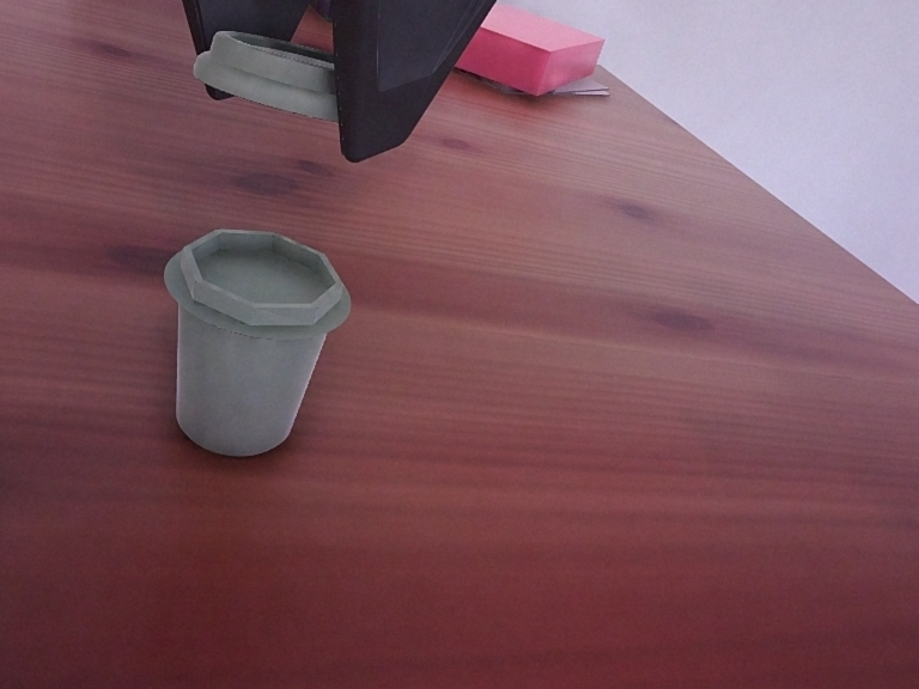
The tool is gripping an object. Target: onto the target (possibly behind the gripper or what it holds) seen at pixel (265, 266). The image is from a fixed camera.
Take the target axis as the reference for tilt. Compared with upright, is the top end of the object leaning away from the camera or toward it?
away
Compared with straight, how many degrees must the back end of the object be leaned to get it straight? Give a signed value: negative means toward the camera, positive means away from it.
-9°
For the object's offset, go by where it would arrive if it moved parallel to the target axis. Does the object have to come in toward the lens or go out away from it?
in
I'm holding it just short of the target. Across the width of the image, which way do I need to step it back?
To the left.
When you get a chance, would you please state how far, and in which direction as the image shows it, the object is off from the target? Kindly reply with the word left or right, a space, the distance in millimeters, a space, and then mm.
right 1 mm
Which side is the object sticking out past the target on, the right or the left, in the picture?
right
